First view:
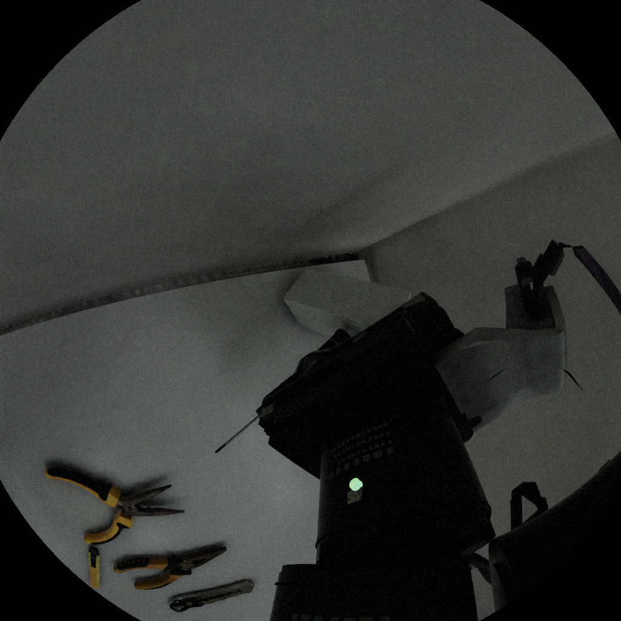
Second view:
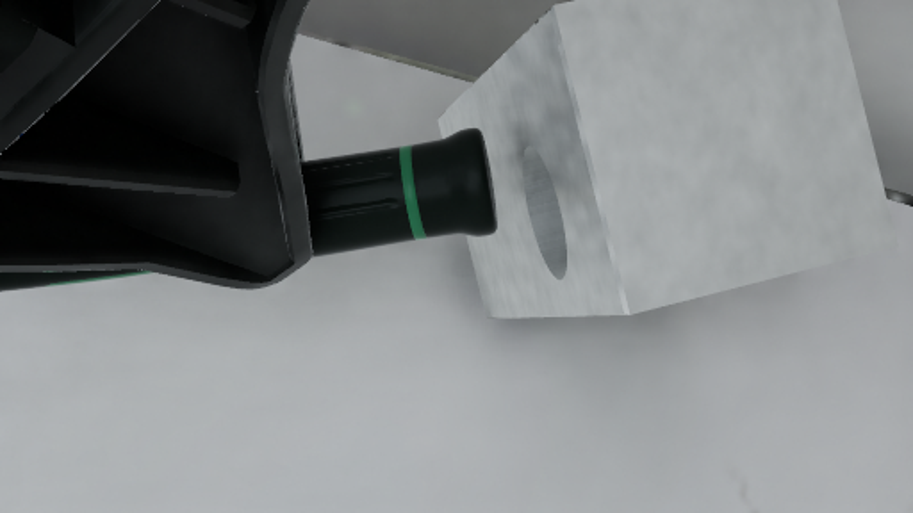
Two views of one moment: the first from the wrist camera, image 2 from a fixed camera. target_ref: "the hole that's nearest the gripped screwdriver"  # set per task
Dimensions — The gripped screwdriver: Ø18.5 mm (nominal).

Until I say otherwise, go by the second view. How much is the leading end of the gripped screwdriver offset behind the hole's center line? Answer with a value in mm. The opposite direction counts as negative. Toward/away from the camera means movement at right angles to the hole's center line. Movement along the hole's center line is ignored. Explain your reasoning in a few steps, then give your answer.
The second view: leading end at (491, 180), hole at (544, 213)
The first view: leading end at (346, 335), hole at (358, 338)
Let g be the gap along the axis, d the offset away from the second view's camera, and s the offset downward in the second view
s ≈ -7.5 mm
In the second view it looks 7.3 mm out along the axis: 0.97 g + 0.23 d = 7.3
In the first view it looks -10.4 mm across the axis (right is positive): -0.93 d + 0.38 s = -10.4
Solving: g = 5.6 mm, d = 8.1 mm
Answer: 8.1
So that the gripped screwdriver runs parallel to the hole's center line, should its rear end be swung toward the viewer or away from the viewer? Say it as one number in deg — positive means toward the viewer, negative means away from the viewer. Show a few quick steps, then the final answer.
If it were straight, the gripped screwdriver would be seen about 78° from end-on
It's seen about 92° from end-on
Its rear end leans 92 - 78 = 14° away from the viewer, so its leading end points toward the viewer
Answer: 14
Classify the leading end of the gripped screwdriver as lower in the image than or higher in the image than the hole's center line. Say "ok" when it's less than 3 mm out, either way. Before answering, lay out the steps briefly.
Leading end at (491, 180), hole at (544, 213)
Gap along the axis ≈ 5.6 mm
Pushed straight in, it lands at (523, 172)
Its miss has a component of 44.5 px toward the top of the picture
Scale that way ≈ 5.97 px/mm
Offset = 44.5 / 5.97 = 7.5 mm
Answer: Higher
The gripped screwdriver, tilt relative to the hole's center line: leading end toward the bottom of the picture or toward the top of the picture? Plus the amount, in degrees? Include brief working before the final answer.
Leading end at (491, 180)
30 mm back along its center line: (318, 207)
If it were straight, that would be at (319, 220)
The difference has a component of 13.7 px toward the top of the picture
At about 5.94 px/mm, that's 13.7 / 5.94 = 2.3 mm
Its rear end leans asin(2.3 / 30) = 4° that way, so its leading end points toward the bottom of the picture
Answer: 4° down
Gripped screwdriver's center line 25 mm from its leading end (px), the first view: (325, 355)
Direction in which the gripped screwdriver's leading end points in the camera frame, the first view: [0.72, -0.62, 0.31]
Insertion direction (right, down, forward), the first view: [0.53, -0.75, 0.39]
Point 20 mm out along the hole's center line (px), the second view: (427, 241)
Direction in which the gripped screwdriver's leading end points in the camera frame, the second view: [0.99, -0.15, -0.07]
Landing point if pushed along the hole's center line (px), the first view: (349, 330)
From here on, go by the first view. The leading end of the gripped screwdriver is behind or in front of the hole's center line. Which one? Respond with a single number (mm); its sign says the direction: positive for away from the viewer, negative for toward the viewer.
-3.6
